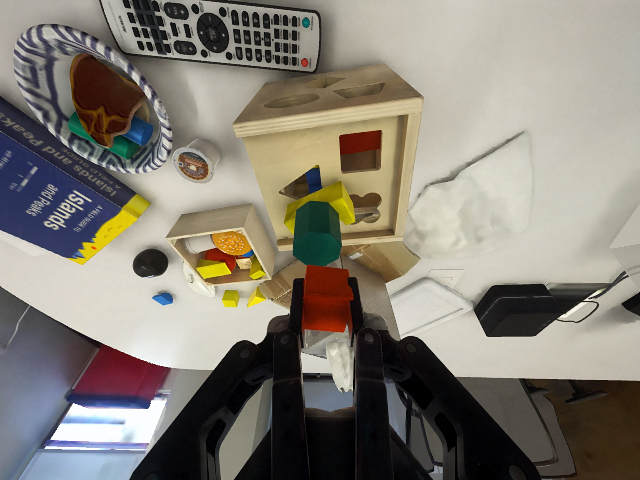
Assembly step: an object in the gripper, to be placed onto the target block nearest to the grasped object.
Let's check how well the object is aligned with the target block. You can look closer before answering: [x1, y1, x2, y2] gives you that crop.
[250, 190, 420, 360]
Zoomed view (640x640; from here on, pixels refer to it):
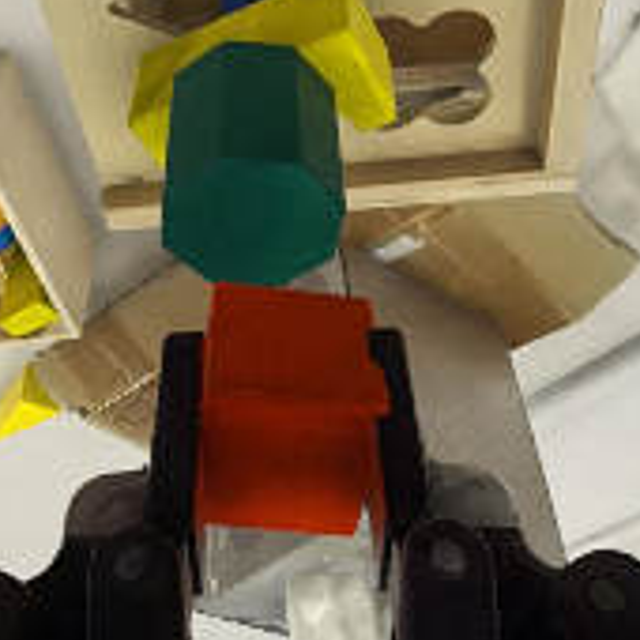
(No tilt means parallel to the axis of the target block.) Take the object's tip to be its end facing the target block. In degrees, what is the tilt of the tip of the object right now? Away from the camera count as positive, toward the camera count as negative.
+14°
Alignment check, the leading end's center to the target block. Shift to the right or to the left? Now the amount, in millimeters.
6.0 mm left
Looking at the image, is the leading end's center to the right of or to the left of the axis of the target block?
Right
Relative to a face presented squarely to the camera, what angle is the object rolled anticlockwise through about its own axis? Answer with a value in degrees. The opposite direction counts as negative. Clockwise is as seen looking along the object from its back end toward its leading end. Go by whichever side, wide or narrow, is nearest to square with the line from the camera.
-10
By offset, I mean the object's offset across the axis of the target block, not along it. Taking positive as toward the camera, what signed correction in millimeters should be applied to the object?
+2.3 mm
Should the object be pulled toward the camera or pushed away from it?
pulled
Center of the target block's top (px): x=251, y=229
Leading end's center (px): x=280, y=351
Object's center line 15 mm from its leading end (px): x=282, y=409
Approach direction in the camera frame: [0.01, -0.69, 0.72]
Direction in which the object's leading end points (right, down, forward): [-0.01, -0.50, 0.86]
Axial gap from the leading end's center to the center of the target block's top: 29.1 mm
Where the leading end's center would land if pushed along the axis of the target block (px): x=280, y=237
